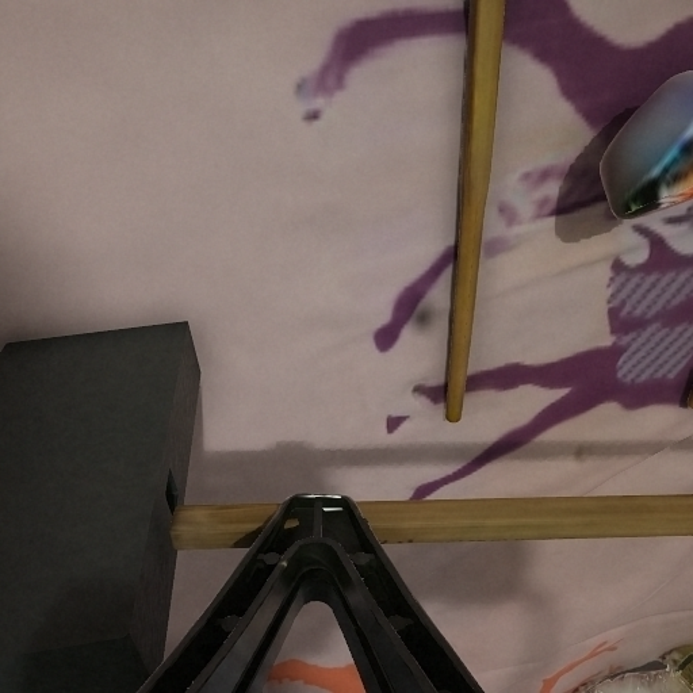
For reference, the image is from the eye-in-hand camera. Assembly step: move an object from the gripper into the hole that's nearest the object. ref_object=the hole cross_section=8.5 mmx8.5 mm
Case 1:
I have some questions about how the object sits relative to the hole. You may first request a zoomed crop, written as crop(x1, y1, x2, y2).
crop(80, 460, 310, 690)
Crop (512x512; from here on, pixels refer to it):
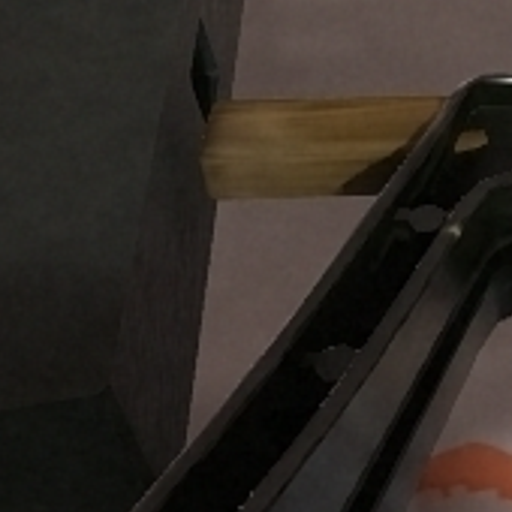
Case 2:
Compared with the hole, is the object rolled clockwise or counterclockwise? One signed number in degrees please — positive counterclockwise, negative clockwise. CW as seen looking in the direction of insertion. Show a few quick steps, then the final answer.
Across its leading end, its midline runs from (200, 180) to (215, 121)
Matched to the hole, that would run from (200, 180) to (215, 121)
So it's rolled about 0°
=> 0
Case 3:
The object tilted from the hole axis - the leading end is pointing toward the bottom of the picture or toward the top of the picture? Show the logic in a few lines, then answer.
Leading end at (208, 150)
10 mm back along its center line: (321, 147)
If it were straight, that would be at (320, 132)
The difference has a component of 14.5 px toward the bottom of the picture
At about 11.54 px/mm, that's 14.5 / 11.54 = 1.3 mm
Its back end leans asin(1.3 / 10) = 7° that way, so its leading end points toward the top of the picture
=> Up
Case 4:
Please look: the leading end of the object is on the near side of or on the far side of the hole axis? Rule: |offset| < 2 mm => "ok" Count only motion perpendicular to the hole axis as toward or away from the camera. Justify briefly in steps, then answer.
Leading end at (208, 150), hole at (205, 75)
Gap along the axis ≈ 2.2 mm
Pushed straight in, it lands at (183, 153)
Its miss has a component of 27.2 px to the near side
Scale that way ≈ 2.78 px/mm
Offset = 27.2 / 2.78 = 9.8 mm
=> Near side
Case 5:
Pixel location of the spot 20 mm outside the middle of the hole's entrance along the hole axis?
(409, 45)
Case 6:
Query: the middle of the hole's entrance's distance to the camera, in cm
13.4 cm
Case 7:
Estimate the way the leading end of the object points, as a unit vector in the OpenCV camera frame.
[-1.00, 0.00, -0.06]
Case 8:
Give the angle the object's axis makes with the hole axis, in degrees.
7°
